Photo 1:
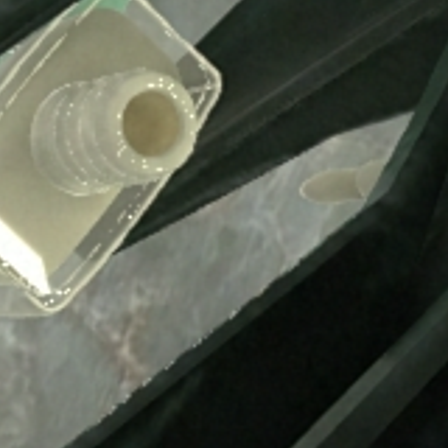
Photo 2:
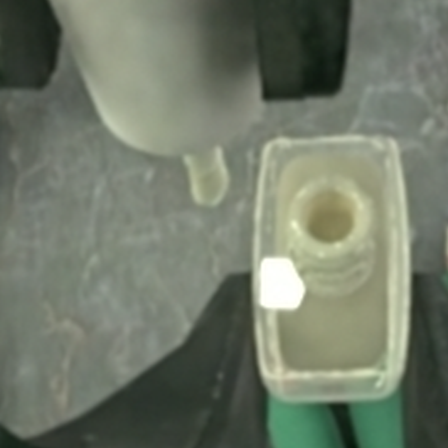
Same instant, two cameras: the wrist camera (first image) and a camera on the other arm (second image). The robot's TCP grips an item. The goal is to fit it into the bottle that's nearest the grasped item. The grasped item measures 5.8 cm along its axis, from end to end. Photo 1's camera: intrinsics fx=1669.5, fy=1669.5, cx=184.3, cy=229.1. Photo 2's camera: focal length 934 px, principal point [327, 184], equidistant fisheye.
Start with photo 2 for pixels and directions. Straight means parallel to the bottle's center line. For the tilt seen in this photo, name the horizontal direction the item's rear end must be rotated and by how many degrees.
Left, 2.9°

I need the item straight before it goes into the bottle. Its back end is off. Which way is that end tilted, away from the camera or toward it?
Away from the camera.

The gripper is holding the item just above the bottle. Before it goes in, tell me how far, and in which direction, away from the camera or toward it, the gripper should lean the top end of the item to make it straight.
2.7 degrees, toward the camera

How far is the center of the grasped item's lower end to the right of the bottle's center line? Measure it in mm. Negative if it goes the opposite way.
-13

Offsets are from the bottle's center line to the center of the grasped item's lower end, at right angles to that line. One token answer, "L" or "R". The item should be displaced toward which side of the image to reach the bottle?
R
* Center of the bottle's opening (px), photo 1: [153, 123]
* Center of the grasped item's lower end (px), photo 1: [310, 189]
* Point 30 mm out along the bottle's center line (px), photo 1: [340, 80]
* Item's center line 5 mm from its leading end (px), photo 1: [339, 186]
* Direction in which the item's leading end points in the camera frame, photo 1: [-0.48, 0.05, 0.87]
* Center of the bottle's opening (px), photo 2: [330, 216]
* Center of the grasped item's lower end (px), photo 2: [213, 196]
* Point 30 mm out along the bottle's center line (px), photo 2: [321, 116]
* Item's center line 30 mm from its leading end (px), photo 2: [176, 58]
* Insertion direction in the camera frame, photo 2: [0.03, 0.34, 0.94]
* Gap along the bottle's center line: 12 mm
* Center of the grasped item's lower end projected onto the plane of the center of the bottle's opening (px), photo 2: [226, 227]
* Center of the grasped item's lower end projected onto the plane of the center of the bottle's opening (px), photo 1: [242, 199]

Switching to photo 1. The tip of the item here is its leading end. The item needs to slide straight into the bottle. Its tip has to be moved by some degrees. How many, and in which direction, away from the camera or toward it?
3.9 degrees, toward the camera.

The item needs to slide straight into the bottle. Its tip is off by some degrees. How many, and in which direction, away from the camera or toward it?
3.9 degrees, away from the camera.
